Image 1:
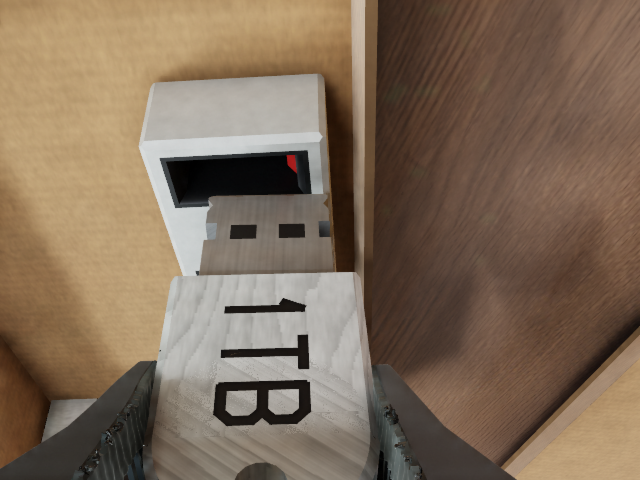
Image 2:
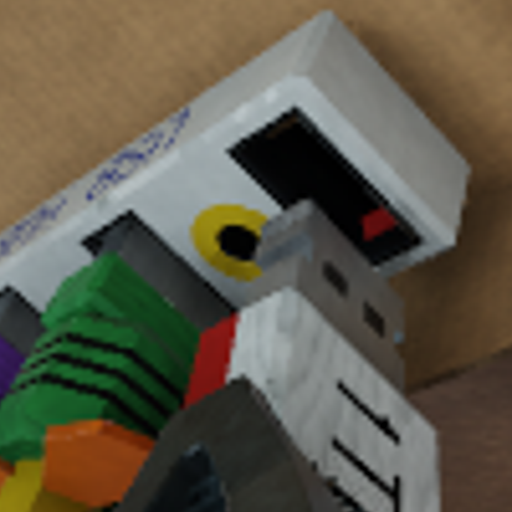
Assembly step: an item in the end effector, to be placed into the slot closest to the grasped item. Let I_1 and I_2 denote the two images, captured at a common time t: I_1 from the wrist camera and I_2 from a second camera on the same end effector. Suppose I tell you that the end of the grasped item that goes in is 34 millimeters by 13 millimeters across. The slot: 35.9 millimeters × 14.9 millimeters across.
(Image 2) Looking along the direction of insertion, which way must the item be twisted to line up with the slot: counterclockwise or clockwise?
counterclockwise
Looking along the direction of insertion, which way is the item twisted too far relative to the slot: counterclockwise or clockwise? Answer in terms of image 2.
clockwise
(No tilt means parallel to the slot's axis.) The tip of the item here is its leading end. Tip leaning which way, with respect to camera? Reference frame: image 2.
Away from the camera.
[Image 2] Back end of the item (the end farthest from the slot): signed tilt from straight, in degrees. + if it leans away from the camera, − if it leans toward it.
-8°
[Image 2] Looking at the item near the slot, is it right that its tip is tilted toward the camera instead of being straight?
No
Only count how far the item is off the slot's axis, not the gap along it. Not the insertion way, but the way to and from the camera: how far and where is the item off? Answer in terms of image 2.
7.5 mm too far from the camera
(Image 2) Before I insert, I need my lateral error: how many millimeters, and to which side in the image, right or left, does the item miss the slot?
6.1 mm, right
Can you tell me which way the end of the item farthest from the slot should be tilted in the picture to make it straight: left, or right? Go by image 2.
Left
